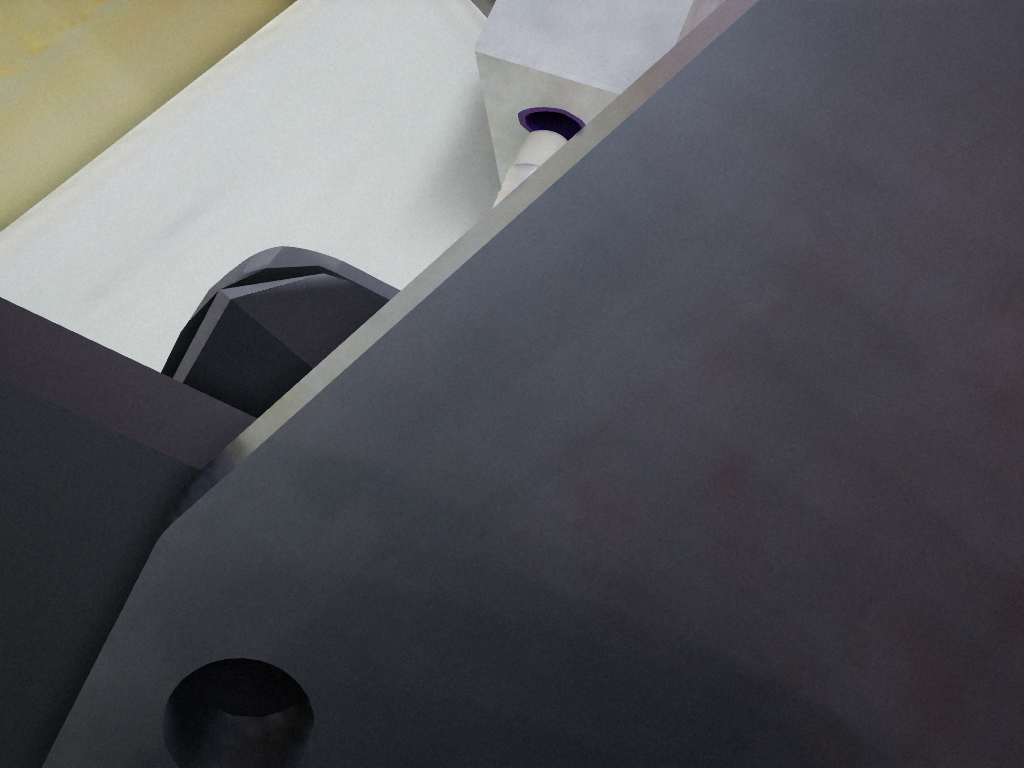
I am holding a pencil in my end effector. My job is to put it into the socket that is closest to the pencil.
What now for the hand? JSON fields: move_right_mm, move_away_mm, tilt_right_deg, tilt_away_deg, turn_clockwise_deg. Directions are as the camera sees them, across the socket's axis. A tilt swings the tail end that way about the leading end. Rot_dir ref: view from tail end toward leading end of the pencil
{"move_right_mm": 0.0, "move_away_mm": -2.6, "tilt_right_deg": 0, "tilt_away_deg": 2, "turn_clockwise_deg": 0}
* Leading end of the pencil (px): [551, 141]
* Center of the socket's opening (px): [557, 129]
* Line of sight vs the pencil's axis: 61 deg
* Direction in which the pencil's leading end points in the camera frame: [0.37, -0.88, 0.29]
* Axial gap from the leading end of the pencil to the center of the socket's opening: 0.6 mm
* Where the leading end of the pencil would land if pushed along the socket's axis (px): [553, 138]
